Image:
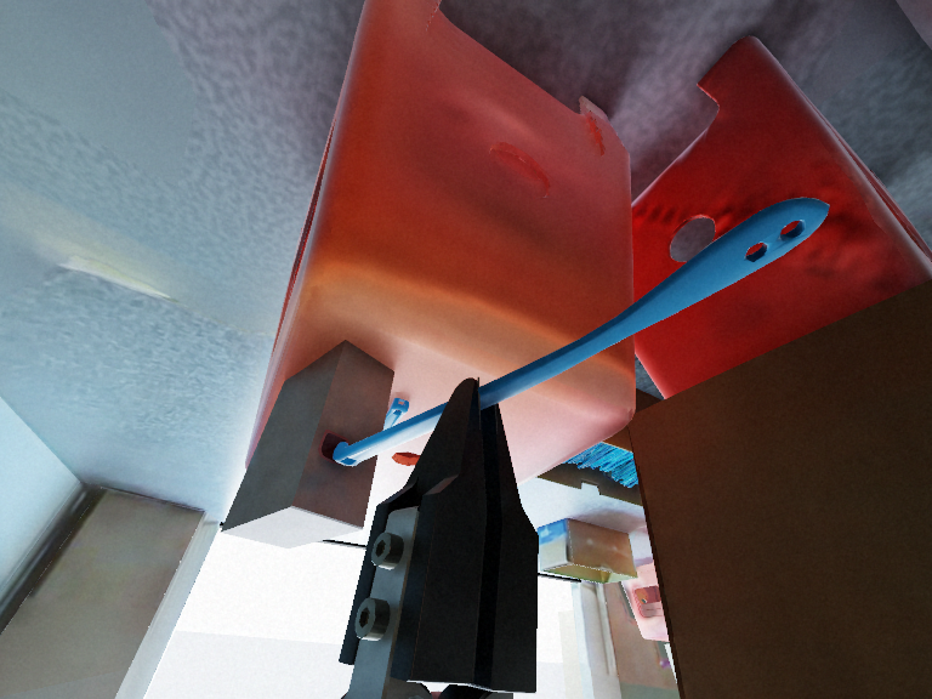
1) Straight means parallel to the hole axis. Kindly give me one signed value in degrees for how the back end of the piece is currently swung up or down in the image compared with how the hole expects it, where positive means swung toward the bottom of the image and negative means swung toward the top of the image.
-3°

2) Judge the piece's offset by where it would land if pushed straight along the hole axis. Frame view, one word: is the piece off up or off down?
down

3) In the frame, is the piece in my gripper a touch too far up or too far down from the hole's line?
down

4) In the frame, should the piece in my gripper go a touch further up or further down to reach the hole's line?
up

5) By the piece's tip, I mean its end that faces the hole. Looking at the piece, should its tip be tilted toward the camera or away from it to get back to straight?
toward
